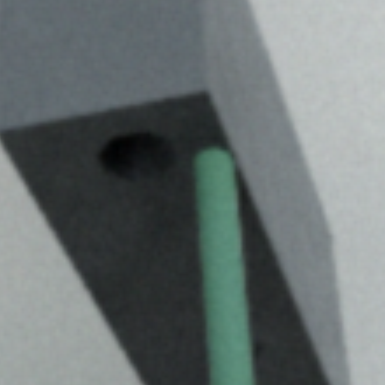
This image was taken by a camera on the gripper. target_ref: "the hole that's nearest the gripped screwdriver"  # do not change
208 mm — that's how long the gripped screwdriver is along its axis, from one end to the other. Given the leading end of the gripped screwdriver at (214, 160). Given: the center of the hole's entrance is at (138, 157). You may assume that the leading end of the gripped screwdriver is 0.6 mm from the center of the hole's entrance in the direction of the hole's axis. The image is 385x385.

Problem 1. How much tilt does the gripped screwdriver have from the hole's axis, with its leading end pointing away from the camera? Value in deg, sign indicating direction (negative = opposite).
-0.6
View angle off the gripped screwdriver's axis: 57.2°
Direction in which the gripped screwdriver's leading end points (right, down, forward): [-0.06, -0.73, 0.68]
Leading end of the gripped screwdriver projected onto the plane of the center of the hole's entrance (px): (213, 155)
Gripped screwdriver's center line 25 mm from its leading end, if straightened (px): (230, 354)
